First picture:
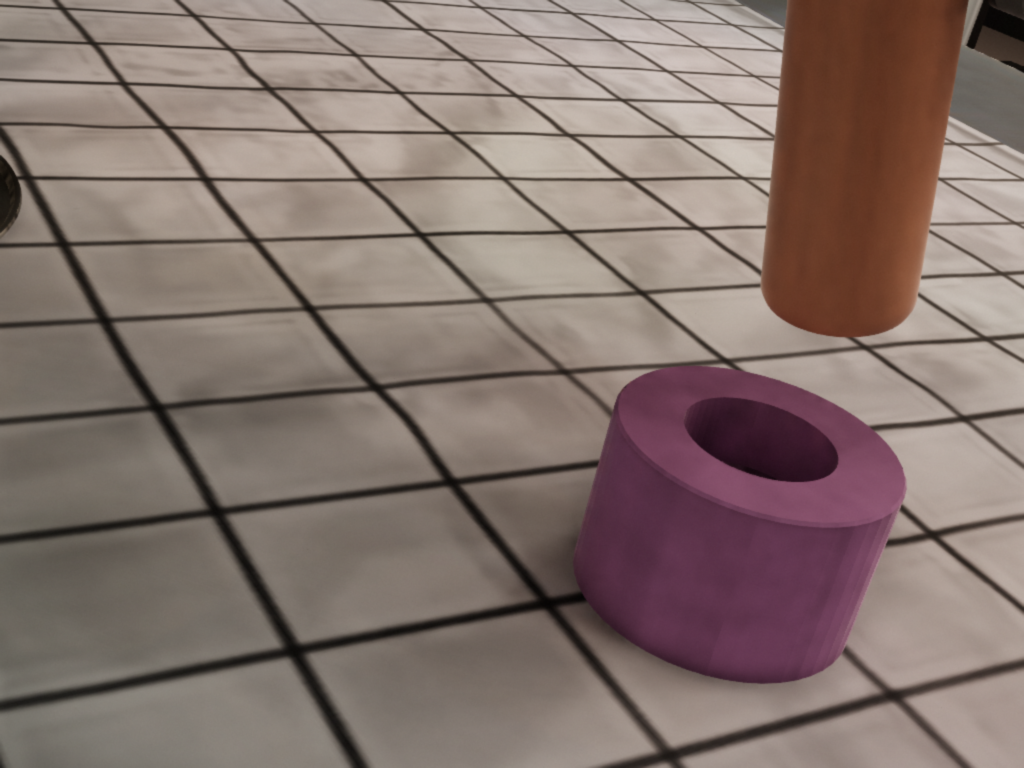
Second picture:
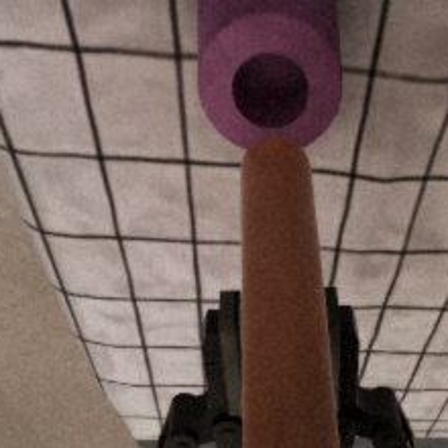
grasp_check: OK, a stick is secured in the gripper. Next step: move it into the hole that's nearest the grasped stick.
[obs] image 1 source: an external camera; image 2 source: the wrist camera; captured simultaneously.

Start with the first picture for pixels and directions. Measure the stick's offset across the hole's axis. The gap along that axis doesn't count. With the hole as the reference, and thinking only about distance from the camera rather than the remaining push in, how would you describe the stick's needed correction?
Closer to the camera
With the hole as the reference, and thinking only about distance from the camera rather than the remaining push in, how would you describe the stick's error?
Further from the camera than the target
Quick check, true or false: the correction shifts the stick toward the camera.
True
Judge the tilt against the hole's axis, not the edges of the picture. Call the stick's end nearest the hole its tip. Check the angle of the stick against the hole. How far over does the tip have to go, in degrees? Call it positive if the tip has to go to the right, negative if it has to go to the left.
-9.3°
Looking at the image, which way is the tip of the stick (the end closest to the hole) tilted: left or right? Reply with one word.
right
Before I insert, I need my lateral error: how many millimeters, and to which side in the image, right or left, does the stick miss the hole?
4.6 mm, right
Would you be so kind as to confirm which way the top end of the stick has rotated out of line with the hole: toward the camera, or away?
Toward
